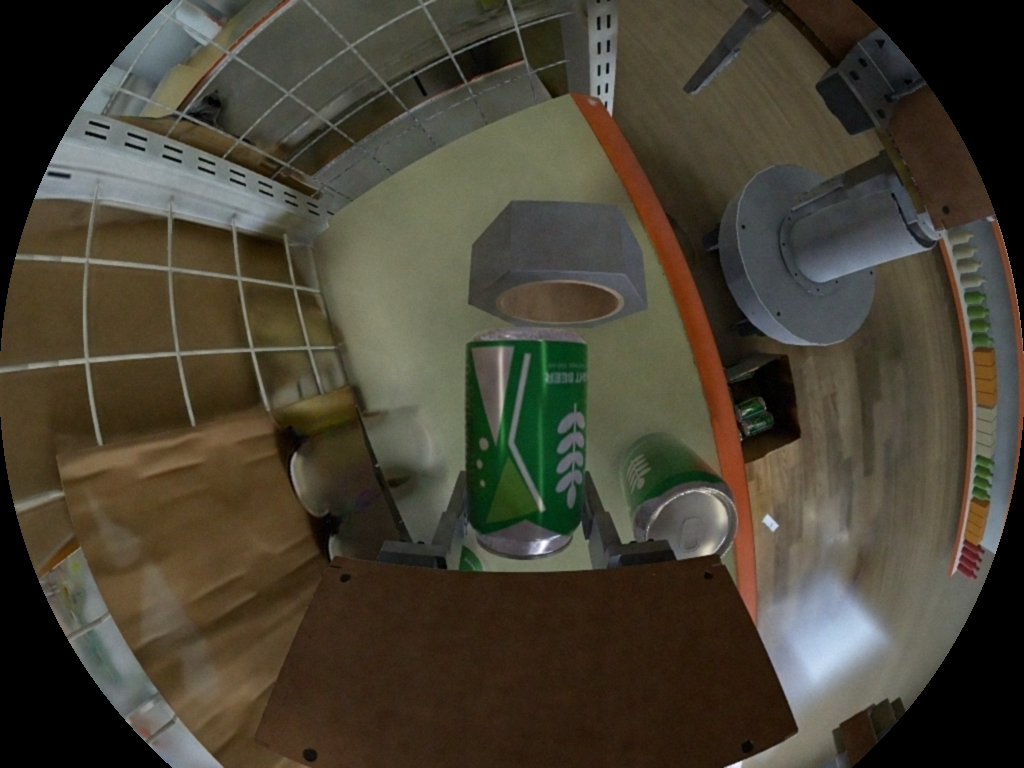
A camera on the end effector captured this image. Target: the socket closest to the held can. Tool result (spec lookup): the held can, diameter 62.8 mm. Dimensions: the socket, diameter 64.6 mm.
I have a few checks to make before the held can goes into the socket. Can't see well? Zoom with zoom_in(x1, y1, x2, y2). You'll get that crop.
zoom_in(220, 110, 730, 620)
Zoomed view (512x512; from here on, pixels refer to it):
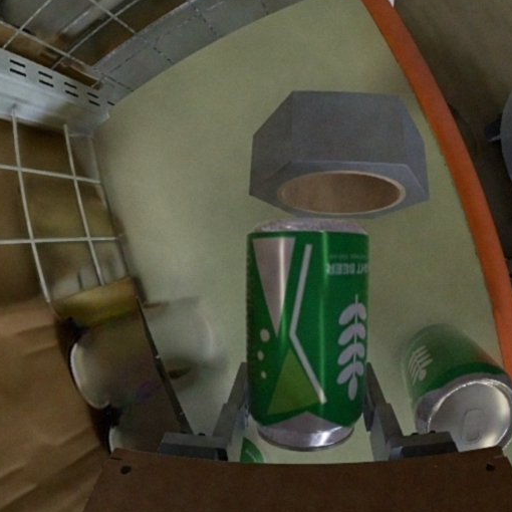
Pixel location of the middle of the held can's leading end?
(307, 223)
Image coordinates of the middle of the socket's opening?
(341, 196)
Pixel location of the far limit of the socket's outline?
(339, 213)
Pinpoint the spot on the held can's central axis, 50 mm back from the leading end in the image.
(307, 321)
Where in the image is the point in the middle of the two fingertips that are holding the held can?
(305, 375)
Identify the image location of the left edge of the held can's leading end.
(257, 223)
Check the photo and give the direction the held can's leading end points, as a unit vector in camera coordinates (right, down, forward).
[0.01, -1.00, -0.05]
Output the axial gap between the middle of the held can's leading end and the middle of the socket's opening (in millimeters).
18.6 mm
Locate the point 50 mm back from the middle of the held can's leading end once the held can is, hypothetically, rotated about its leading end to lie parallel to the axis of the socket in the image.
(305, 322)
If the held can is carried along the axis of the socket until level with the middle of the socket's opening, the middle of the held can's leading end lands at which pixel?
(308, 188)
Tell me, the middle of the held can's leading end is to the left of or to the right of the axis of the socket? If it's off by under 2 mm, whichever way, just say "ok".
left
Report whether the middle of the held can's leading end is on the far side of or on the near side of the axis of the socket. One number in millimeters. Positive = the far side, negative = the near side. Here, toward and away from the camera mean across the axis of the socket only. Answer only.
-11.5
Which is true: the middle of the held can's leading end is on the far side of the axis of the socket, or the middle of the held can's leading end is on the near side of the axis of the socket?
near side
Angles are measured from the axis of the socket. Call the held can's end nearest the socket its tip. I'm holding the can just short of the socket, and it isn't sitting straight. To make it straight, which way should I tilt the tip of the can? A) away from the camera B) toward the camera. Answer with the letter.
A
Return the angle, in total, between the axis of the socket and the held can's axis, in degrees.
10°
